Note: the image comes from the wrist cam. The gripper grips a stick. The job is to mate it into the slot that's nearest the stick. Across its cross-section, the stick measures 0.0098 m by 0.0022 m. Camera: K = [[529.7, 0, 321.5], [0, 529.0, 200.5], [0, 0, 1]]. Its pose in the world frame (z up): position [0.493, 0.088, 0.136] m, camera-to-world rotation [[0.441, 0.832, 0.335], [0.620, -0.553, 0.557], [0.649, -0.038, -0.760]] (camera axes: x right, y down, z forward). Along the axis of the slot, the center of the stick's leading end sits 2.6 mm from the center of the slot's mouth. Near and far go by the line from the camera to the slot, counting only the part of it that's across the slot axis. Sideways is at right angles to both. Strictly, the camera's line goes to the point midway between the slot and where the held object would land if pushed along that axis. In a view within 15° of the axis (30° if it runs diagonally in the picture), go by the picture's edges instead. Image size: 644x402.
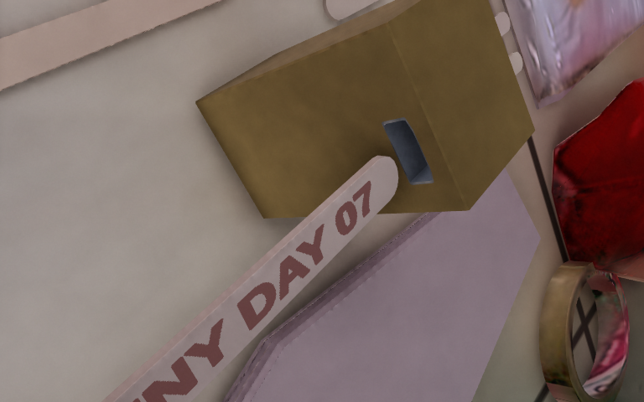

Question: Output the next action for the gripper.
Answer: Turn the stick 13° anticlockwise, as seen from its back end. Shift the stick 4 mm toward the viewer. Then guide it straight in.
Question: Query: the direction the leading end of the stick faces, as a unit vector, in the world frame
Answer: [0.00, 1.00, -0.01]
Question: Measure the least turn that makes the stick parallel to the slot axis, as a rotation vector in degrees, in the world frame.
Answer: [0, 0, 0]
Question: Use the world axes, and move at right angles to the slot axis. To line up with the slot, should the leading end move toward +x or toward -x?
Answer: -x
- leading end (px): (393,167)
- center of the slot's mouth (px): (408,152)
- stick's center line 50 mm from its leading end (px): (216,336)
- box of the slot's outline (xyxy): [383, 119, 434, 182]
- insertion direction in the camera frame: [0.62, -0.55, 0.56]
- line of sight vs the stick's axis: 48°
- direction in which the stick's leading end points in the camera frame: [0.62, -0.55, 0.56]
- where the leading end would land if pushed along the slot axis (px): (400,161)
